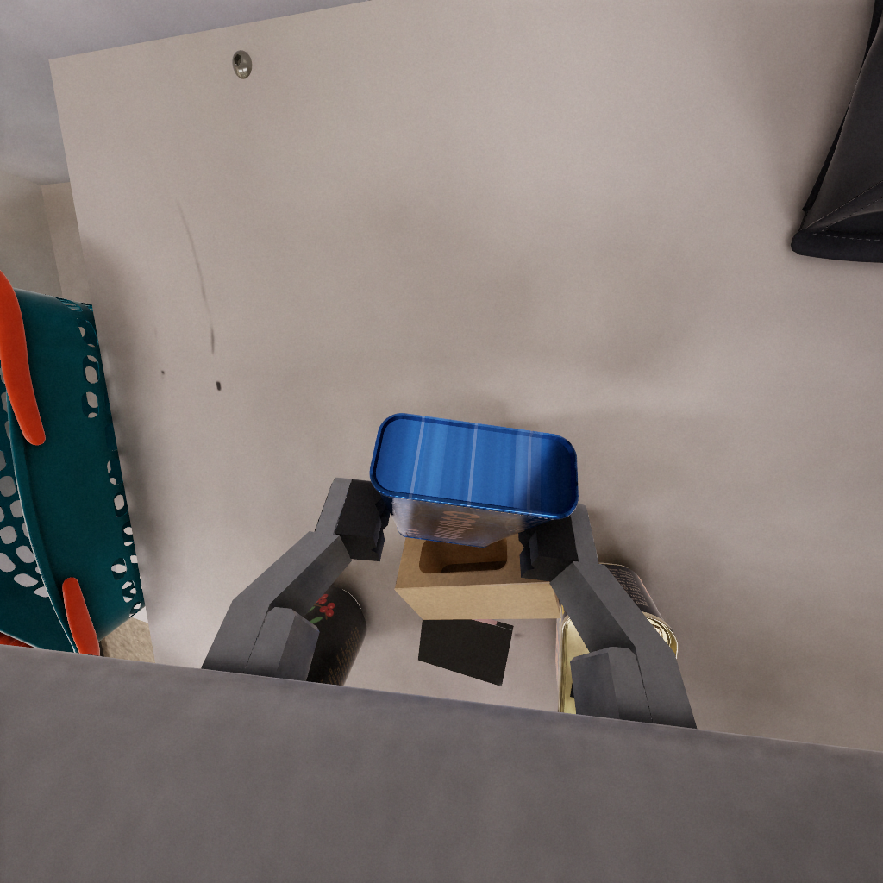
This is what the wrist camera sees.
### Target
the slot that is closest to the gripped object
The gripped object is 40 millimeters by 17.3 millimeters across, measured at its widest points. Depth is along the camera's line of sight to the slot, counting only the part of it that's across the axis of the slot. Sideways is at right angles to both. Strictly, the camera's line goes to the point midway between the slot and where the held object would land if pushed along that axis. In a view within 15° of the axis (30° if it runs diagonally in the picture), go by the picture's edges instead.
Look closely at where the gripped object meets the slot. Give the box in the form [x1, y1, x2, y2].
[280, 320, 620, 660]
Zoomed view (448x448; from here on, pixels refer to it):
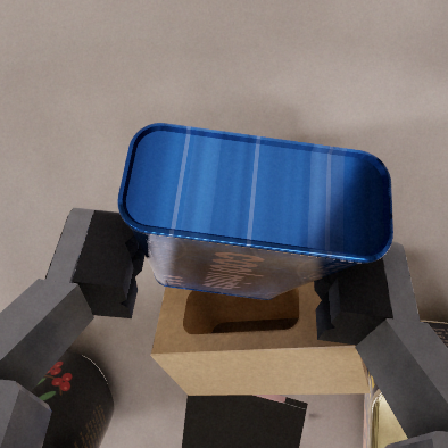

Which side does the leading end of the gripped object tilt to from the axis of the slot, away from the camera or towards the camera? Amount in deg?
35 degrees away

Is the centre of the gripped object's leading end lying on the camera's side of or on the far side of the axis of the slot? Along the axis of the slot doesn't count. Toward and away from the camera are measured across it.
Far side

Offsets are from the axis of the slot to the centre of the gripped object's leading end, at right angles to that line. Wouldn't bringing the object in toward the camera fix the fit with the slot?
Yes

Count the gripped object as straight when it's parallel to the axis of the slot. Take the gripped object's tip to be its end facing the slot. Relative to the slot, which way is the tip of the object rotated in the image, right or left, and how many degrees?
Left, 8 degrees

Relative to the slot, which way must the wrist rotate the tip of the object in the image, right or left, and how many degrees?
Right, 8 degrees

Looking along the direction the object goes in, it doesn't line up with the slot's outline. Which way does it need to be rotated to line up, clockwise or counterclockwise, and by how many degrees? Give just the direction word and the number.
counterclockwise 4

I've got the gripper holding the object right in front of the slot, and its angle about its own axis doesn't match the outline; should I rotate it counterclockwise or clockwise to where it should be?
Rotate it 4° counterclockwise.
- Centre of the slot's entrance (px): (239, 306)
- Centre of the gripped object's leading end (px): (218, 265)
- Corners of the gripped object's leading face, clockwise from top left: (160, 229), (283, 246), (279, 302), (151, 284)
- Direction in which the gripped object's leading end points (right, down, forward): [-0.06, 0.37, 0.93]
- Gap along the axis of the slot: 22.1 mm
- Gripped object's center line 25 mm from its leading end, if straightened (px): (190, 214)
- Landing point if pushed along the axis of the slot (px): (239, 301)
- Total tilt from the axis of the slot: 36 degrees
